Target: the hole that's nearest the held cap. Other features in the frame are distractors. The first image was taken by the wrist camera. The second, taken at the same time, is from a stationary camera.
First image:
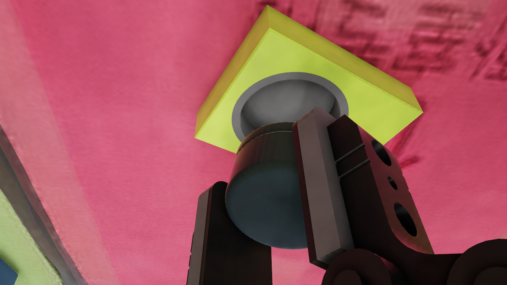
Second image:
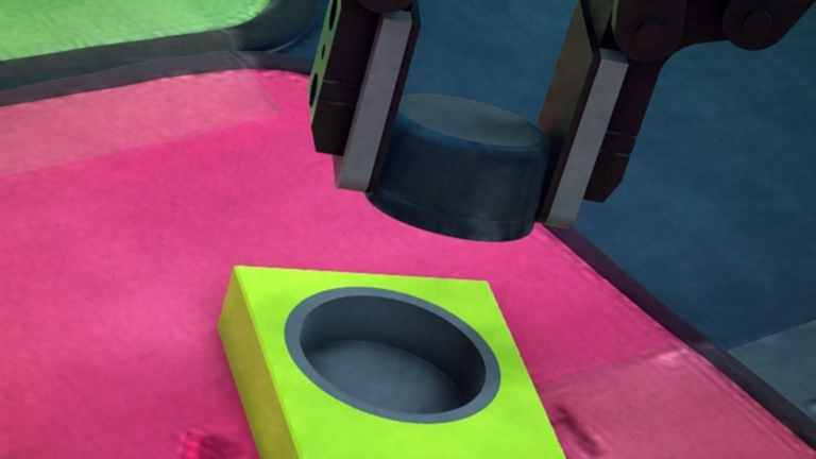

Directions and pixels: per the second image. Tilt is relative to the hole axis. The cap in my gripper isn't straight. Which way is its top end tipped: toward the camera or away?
Away from the camera.
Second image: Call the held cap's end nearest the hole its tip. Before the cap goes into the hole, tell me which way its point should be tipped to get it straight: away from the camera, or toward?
Away
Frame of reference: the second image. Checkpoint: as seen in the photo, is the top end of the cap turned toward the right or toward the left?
left
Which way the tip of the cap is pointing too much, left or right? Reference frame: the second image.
It points too much to the right.
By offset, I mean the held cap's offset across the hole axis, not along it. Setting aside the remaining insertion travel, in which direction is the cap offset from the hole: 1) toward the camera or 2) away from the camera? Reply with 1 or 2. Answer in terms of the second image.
2
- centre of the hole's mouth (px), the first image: (289, 120)
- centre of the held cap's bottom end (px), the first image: (290, 167)
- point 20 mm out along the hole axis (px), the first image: (295, 163)
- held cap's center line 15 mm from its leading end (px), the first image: (284, 205)
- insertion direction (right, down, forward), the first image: [-0.02, -0.72, 0.69]
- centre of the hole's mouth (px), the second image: (393, 353)
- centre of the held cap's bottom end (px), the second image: (447, 211)
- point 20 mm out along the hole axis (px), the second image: (420, 266)
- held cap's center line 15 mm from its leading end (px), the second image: (466, 133)
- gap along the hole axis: 28.1 mm
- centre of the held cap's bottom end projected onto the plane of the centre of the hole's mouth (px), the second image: (409, 333)
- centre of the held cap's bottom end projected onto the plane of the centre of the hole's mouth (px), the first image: (282, 104)
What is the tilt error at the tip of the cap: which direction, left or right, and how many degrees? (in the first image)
Right, 9°
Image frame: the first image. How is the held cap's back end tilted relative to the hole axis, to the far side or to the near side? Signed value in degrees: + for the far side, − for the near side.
-12
